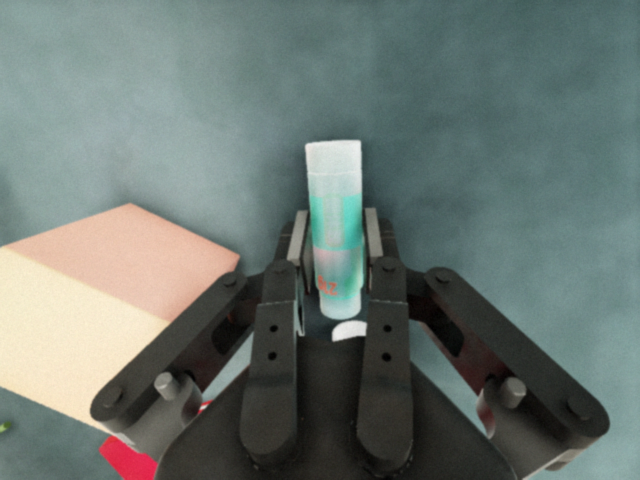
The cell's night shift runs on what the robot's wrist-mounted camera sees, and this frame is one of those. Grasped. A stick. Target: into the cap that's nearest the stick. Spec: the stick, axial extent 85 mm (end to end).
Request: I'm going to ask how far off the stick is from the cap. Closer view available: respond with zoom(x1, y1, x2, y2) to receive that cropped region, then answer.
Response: zoom(230, 130, 500, 400)
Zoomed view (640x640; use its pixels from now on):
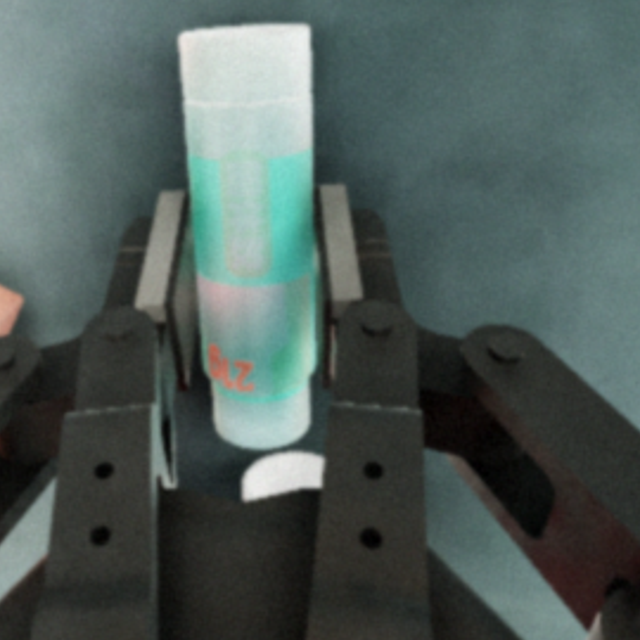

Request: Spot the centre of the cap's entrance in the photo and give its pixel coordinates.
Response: (293, 481)

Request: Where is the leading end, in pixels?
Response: (262, 422)

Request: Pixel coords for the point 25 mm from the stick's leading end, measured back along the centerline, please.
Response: (257, 322)

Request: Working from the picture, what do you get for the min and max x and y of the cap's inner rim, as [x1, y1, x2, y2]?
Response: [248, 455, 339, 510]

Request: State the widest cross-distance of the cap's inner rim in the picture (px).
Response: 92

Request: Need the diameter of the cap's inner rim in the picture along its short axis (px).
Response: 55

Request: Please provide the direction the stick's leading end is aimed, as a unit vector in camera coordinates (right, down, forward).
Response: [0.06, 0.94, 0.35]

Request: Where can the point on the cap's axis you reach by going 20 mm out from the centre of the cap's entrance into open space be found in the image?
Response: (290, 406)

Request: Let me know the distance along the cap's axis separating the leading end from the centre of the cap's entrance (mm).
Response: 17.5

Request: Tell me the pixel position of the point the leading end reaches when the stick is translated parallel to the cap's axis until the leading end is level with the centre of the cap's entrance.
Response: (266, 487)

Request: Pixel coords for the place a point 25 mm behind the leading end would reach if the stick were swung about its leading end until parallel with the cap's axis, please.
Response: (256, 320)

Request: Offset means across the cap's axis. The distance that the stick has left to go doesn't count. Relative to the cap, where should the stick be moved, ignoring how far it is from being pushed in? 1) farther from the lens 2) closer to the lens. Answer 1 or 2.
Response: 1

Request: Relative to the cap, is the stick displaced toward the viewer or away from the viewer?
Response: Toward the viewer

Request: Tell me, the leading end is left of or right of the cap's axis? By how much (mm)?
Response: 6.6 mm left

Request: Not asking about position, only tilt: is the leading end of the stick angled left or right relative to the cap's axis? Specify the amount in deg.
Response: 0.7° left

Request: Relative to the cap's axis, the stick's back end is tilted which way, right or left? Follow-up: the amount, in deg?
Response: 0.7° right

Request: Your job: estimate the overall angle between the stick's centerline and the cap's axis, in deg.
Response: 1.6
